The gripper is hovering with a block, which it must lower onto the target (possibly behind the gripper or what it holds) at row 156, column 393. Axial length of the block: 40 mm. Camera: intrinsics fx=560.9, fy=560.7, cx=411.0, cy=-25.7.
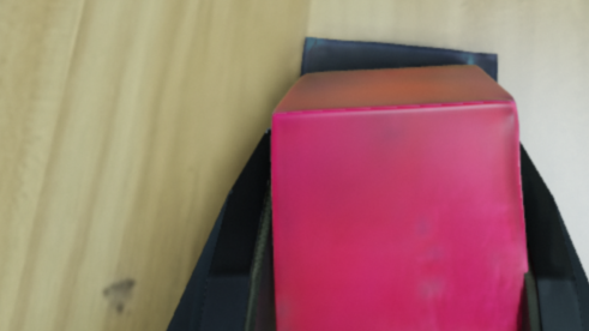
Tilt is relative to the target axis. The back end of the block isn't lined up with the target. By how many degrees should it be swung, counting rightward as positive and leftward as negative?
-2°

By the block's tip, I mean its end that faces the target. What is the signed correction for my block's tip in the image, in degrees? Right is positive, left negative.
2°
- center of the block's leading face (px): (395, 156)
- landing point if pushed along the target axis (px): (395, 155)

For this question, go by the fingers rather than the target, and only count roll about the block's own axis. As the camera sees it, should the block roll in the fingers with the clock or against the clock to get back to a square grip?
with the clock

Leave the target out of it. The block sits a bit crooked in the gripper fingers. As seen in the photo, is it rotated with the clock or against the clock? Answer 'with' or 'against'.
against

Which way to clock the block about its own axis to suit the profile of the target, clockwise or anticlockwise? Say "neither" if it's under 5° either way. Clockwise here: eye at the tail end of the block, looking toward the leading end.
clockwise

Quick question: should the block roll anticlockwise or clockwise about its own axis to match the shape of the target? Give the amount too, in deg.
clockwise, 6°
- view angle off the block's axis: 16°
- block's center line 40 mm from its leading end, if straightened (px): (393, 164)

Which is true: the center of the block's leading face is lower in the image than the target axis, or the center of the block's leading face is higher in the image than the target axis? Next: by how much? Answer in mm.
0 mm

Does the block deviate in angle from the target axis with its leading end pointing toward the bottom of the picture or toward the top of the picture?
up

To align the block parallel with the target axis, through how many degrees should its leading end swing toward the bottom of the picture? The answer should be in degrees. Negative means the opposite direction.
+14
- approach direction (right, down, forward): [-0.02, 0.28, 0.96]
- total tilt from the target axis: 14°
